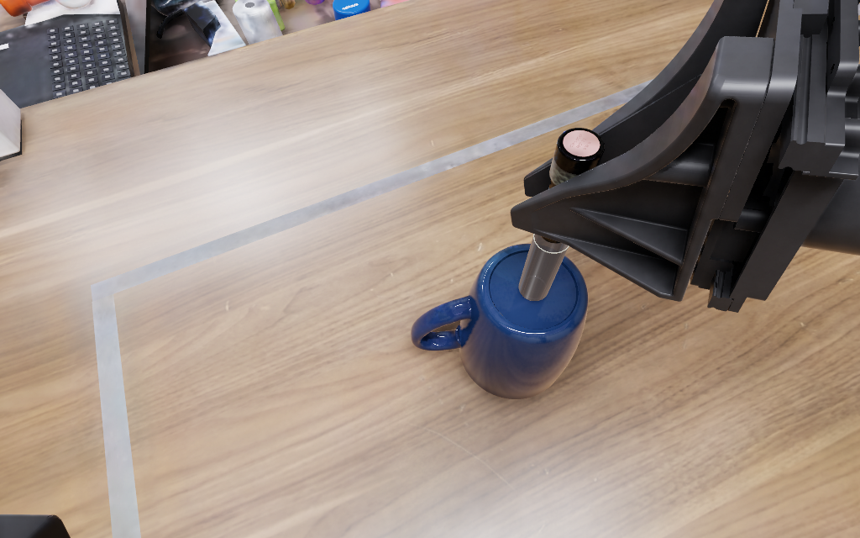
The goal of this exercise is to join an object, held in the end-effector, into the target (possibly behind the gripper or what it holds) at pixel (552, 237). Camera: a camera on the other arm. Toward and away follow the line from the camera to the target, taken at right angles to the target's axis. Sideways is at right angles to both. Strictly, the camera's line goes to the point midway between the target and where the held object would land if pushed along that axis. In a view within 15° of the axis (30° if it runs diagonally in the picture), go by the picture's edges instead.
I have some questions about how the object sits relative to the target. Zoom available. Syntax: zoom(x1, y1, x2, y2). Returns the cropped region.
zoom(490, 120, 640, 270)
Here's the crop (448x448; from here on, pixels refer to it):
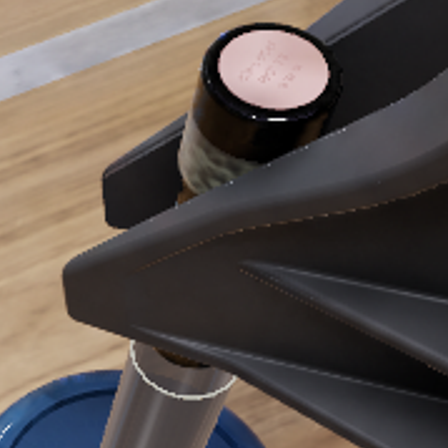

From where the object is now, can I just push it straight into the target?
Not yet. Move the object 2.2 mm nearer to the camera. Then guide it straight in.

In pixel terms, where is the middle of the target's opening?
[186, 350]

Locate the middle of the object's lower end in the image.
[192, 331]

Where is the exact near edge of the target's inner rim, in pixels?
[171, 392]

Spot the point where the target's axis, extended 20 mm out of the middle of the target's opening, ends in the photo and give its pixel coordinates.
[212, 281]

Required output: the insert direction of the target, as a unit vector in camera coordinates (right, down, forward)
[0.02, 0.49, 0.87]

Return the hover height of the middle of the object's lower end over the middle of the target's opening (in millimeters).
2.9 mm

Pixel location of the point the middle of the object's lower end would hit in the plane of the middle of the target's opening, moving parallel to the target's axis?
[189, 340]

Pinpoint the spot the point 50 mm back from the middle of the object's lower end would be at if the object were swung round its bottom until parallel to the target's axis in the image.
[267, 128]
